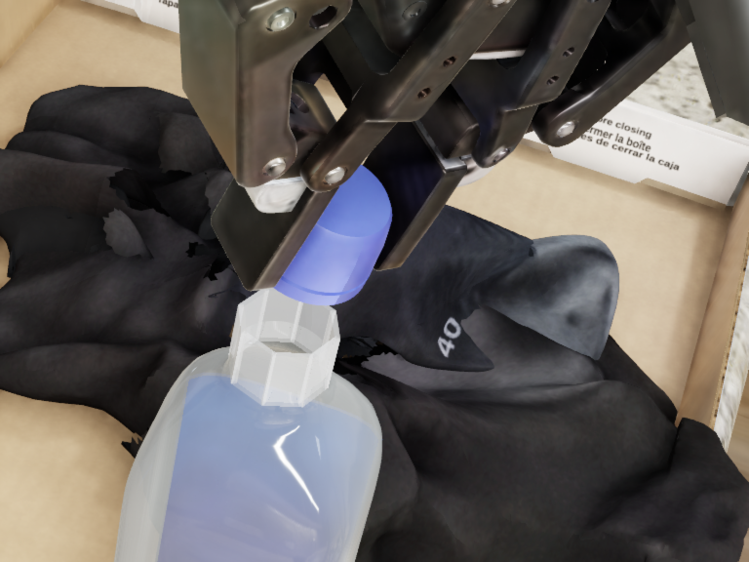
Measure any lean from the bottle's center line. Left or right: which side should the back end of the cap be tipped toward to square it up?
Left

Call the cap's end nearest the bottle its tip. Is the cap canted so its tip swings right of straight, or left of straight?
Left

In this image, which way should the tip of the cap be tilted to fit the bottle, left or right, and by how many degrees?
Right, 13 degrees

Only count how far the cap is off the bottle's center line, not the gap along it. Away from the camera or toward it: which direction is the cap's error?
Toward the camera.

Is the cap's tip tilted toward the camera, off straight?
No.

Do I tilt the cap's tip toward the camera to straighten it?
Yes.

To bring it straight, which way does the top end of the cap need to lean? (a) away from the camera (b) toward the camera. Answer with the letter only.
a
